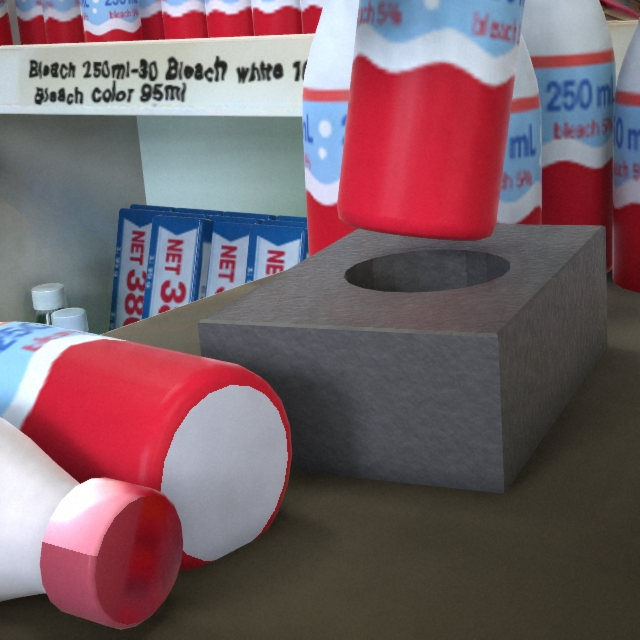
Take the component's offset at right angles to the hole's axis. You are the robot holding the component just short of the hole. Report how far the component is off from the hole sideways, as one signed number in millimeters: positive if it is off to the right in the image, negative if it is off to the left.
-2.9 mm

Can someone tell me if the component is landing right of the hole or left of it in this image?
It's landing left of it.

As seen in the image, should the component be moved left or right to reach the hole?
Right

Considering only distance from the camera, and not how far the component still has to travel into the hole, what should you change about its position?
Move it closer to the camera

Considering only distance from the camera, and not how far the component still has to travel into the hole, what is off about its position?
It is too far from the camera

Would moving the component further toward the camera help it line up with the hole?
Yes

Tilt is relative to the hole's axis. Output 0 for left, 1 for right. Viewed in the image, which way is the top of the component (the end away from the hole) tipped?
1

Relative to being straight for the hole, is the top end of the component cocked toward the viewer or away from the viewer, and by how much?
Away from the viewer, 8°
